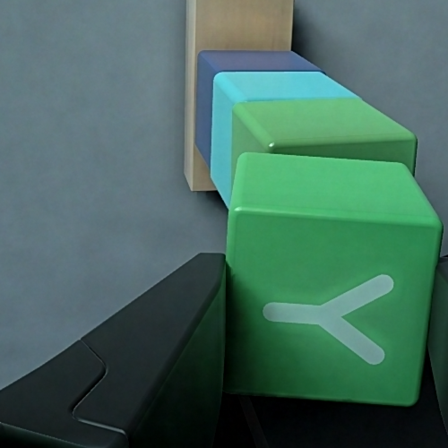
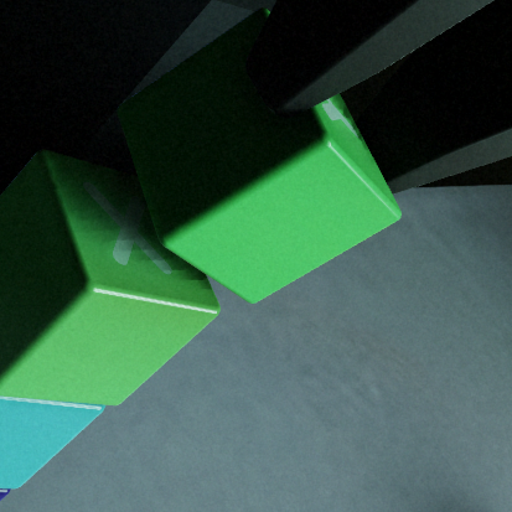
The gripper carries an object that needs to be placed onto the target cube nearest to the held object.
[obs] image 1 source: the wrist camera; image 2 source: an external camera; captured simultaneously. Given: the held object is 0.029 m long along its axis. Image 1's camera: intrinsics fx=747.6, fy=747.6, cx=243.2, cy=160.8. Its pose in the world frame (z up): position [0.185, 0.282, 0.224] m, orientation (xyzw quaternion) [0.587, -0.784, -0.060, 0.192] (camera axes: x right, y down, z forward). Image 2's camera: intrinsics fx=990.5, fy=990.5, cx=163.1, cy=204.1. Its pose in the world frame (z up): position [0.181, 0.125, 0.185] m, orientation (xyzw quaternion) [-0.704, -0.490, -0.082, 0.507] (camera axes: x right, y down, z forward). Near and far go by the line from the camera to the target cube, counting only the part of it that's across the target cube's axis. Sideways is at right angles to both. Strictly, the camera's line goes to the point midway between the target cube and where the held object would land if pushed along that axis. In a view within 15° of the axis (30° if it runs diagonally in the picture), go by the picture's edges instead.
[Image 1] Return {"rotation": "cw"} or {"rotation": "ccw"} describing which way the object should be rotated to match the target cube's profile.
{"rotation": "ccw"}
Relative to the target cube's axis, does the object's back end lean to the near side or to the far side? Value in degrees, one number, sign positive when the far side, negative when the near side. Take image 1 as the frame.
-13
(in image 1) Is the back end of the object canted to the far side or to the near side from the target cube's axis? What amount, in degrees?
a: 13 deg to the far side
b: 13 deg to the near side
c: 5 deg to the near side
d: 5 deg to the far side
b
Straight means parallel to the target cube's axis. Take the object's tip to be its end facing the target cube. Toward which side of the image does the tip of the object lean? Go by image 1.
Right
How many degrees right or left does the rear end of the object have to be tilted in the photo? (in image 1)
10° right.
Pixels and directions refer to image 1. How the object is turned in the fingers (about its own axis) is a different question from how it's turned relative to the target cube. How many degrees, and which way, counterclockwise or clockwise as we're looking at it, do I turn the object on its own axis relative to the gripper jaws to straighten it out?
3 degrees counterclockwise
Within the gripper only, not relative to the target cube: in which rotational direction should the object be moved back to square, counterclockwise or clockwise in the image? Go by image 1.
Counterclockwise
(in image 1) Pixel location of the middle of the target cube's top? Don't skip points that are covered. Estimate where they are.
(341,212)
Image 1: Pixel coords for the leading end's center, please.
(315,235)
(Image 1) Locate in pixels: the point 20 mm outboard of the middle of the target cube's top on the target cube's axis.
(384,260)
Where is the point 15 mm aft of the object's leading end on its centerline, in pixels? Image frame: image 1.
(321,269)
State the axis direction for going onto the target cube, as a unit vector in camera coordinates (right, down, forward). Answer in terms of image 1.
[-0.23, -0.32, 0.92]
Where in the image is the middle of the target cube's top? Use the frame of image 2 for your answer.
(133,228)
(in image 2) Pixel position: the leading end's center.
(183,208)
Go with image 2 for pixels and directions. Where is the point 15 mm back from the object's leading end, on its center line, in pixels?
(259,160)
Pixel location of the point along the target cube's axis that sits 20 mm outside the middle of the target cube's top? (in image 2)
(211,147)
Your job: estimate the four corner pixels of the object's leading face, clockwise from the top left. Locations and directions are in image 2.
(111,104), (203,178), (253,309), (157,246)
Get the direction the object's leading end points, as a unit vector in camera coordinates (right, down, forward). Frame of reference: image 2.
[-0.80, 0.51, 0.31]
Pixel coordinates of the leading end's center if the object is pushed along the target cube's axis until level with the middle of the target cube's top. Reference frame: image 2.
(161,230)
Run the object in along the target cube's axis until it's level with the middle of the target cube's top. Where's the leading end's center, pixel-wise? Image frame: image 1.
(305,221)
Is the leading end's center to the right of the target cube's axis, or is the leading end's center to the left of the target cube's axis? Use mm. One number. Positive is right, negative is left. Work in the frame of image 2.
3.5
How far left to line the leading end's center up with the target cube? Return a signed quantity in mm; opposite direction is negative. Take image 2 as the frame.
3.5
